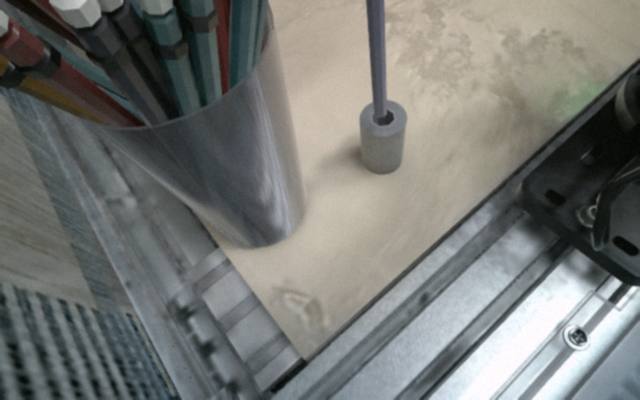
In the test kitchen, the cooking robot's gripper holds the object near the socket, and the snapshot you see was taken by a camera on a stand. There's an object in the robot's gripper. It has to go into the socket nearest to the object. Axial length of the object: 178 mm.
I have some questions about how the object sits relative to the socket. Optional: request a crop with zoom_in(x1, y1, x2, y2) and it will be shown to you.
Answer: zoom_in(330, 50, 450, 170)
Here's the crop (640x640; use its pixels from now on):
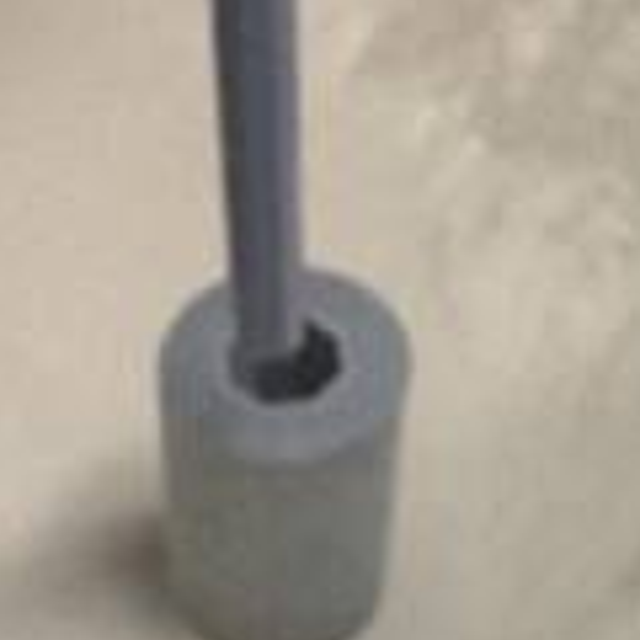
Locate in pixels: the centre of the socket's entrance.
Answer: (283, 359)
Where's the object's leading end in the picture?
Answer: (268, 341)
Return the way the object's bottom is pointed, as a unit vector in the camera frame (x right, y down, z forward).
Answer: [0.17, 0.51, 0.84]
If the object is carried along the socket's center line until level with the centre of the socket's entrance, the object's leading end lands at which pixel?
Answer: (266, 443)
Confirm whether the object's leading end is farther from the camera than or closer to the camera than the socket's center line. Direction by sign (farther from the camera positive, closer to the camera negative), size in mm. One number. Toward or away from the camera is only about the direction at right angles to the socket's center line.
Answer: -11.1
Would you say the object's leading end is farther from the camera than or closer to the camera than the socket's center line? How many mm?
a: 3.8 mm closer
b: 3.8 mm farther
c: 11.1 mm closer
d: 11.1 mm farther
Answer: c
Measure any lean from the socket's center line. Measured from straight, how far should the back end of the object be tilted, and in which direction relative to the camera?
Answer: 3°, toward the camera
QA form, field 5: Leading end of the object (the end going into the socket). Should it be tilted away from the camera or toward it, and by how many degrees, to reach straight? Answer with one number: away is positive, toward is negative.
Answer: 3°
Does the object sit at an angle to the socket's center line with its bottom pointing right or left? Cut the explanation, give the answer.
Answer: Right
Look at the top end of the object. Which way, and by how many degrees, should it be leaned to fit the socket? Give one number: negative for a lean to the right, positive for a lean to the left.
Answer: -3°
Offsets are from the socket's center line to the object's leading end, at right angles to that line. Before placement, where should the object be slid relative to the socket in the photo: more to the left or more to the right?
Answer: It should be slid more to the right.
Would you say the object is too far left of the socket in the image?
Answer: Yes
